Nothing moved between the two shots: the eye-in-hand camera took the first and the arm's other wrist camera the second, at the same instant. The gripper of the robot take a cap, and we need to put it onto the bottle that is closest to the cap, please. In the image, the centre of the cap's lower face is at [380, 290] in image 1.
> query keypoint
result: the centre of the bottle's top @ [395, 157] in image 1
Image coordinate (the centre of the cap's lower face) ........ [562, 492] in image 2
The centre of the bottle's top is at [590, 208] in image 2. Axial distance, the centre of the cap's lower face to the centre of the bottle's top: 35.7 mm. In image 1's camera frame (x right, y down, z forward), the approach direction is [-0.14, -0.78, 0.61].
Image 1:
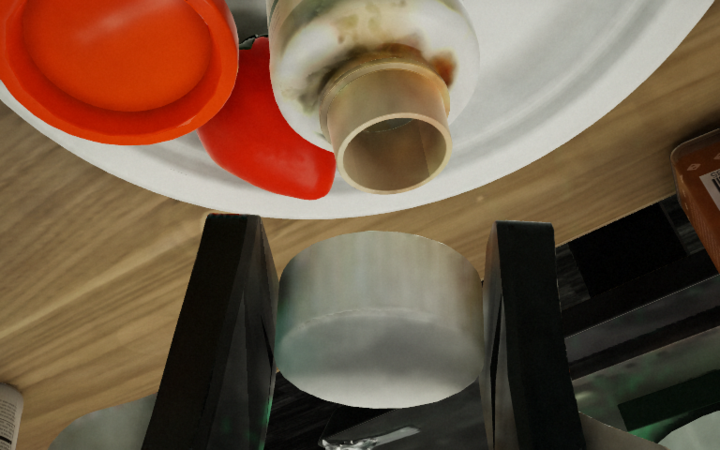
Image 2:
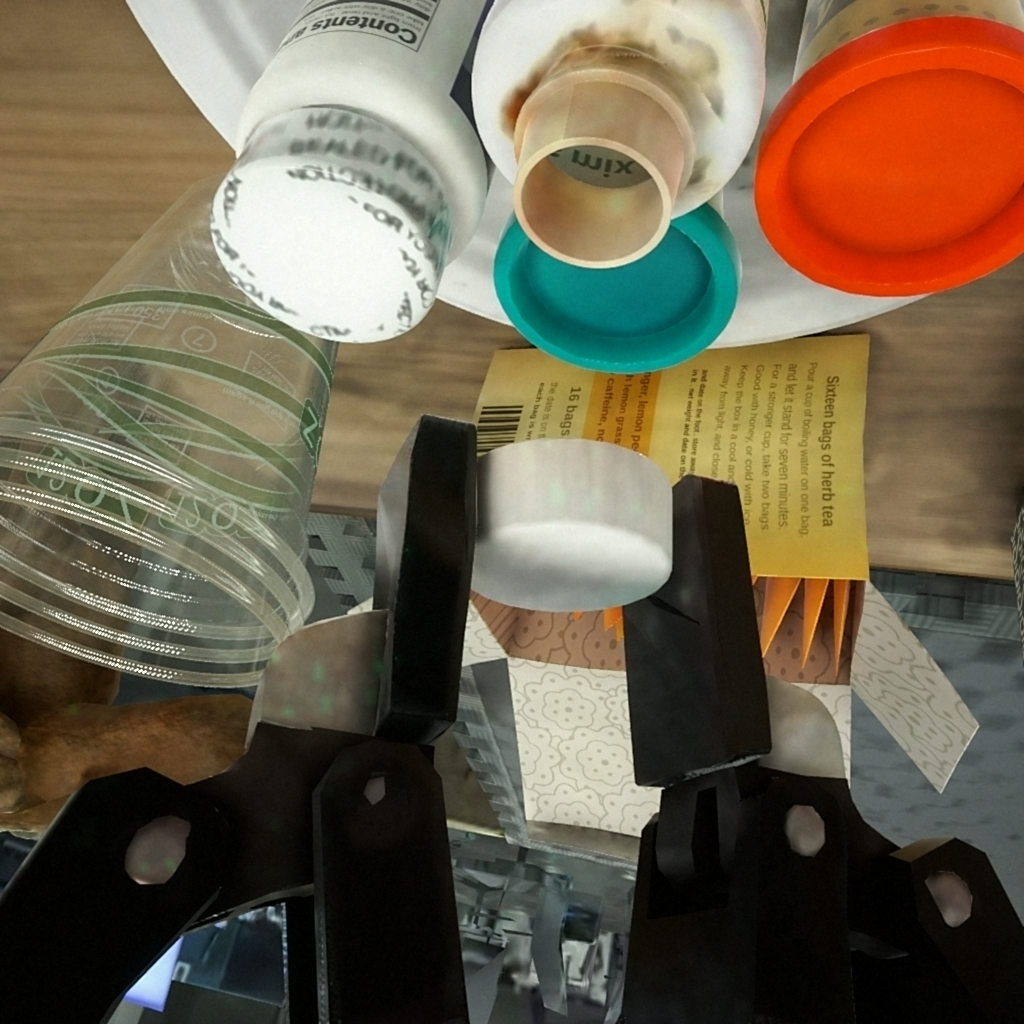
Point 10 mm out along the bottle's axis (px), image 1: [405, 198]
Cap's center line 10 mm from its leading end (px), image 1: [378, 356]
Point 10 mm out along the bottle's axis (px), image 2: [578, 260]
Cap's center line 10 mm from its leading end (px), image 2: [561, 564]
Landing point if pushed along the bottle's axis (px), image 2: [604, 292]
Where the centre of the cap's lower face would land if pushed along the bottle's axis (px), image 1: [345, 111]

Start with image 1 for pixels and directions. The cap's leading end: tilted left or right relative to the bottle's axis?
Right

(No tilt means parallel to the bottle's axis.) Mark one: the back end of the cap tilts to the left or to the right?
left

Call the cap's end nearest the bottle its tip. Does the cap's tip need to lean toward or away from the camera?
It needs to lean toward the camera.

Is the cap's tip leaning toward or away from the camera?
It's leaning away from the camera.

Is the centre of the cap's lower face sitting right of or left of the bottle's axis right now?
Left

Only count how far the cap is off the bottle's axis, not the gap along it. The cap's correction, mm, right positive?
6.7 mm

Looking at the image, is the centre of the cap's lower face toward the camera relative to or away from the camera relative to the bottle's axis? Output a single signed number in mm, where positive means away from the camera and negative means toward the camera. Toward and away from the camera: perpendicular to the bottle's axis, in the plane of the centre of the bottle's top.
-13.5

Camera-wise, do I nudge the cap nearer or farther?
farther
